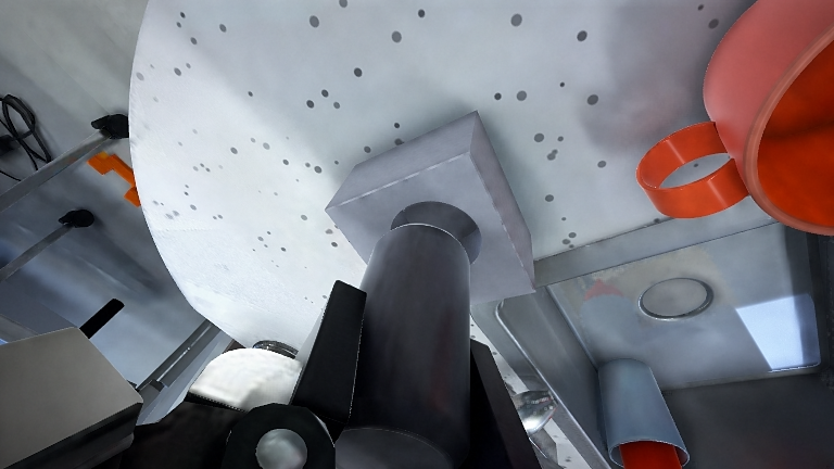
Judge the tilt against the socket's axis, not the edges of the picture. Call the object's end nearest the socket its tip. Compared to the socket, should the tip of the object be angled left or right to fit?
Right.
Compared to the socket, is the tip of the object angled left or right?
Left.
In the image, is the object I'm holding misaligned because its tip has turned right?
No
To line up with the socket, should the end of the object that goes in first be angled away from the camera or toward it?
toward
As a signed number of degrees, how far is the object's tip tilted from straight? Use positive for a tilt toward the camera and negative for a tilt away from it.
-4°
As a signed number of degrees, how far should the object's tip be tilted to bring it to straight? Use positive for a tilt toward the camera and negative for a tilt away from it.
+4°
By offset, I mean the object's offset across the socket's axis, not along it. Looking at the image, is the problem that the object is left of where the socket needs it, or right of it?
It's left of it.
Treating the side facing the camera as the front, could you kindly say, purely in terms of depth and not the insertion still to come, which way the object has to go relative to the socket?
Toward the back
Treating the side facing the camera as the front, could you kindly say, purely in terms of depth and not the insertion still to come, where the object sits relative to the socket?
In front of it
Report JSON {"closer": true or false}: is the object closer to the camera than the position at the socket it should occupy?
{"closer": true}
